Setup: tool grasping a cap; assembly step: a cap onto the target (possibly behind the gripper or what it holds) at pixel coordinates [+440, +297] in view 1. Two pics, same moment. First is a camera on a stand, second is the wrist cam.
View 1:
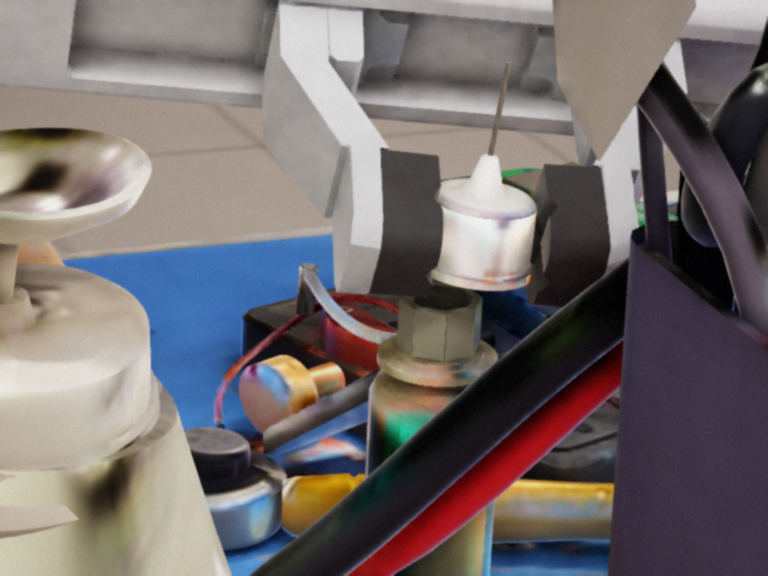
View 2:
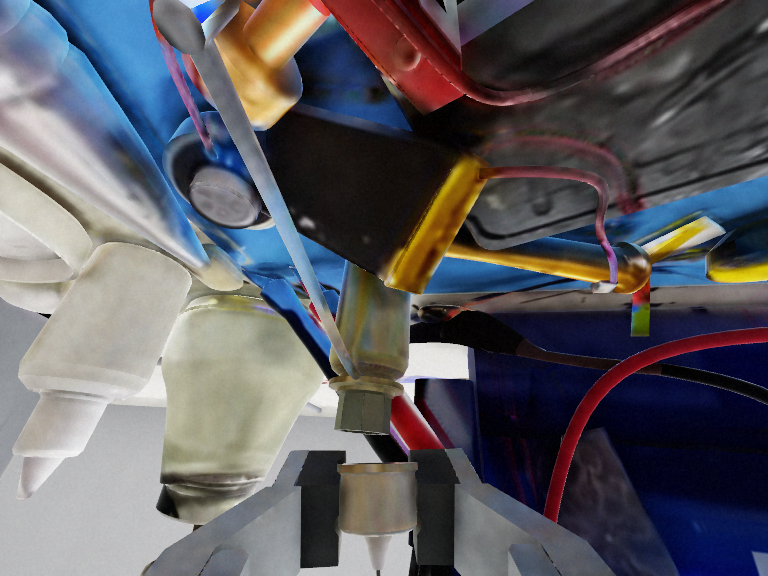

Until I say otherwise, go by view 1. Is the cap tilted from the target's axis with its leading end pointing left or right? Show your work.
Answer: Leading end at [472, 267]
30 mm back along its center line: [500, 92]
If it were straight, that would be at [483, 91]
The difference has a component of 16.8 px right
At about 6.32 px/mm, that's 16.8 / 6.32 = 2.7 mm
Its rear end leans asin(2.7 / 30) = 5° that way, so its leading end points left
Answer: left
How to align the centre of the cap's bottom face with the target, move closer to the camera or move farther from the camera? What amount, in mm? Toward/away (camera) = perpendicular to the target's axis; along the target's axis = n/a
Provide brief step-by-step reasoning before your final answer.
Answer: View 1: leading end at [472, 267], target at [440, 297]
View 2: leading end at [377, 463], target at [361, 432]
Let g be the gap along the axis, d the offset away from view 1's camera, and s the offset to the right in view 1
s ≈ 4.9 mm
In view 1 it looks 5.1 mm out along the axis: 0.92 g + 0.38 d = 5.1
In view 2 it looks 6.5 mm out along the axis: 1.0 g - 0.05 d + 0.01 s = 6.5
Solving: g = 6.4 mm, d = -2.0 mm
Answer: farther, 2.0 mm
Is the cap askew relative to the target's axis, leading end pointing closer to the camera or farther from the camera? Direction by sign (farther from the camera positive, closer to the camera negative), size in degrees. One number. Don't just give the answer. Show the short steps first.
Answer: If it were straight, the cap would be seen about 68° from end-on
It's seen about 70° from end-on
Its rear end leans 70 - 68 = 2° farther from the camera, so its leading end points closer to the camera
Answer: -2
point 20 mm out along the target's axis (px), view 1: [447, 183]
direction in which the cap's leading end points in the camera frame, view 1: [-0.13, 0.92, 0.36]
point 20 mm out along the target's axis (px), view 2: [351, 535]
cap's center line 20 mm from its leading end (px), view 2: [378, 573]
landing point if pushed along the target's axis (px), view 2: [379, 434]
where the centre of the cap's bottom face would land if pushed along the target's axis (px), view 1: [470, 303]
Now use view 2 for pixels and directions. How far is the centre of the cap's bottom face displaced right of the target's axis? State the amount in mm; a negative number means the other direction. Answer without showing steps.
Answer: +4.5
